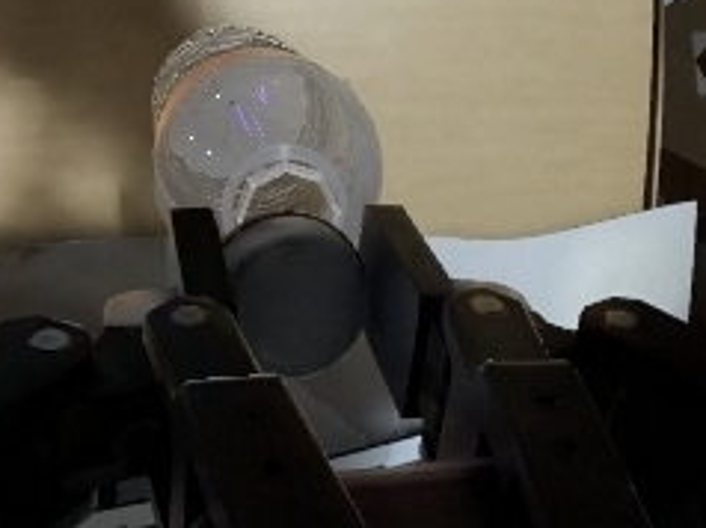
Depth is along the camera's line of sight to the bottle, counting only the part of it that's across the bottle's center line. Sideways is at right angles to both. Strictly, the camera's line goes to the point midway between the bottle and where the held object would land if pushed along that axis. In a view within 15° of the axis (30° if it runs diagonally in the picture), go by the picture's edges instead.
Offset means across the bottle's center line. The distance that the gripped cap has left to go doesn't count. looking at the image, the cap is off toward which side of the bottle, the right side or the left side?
the left side
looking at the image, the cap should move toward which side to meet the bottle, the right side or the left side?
the right side
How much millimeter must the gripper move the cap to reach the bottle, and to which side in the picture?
7.3 mm to the right
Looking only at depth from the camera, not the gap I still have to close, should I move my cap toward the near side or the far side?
Toward the far side.
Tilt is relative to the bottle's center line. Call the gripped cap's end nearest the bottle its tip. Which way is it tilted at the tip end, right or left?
left
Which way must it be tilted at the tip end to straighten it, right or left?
right
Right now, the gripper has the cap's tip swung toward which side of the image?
Left
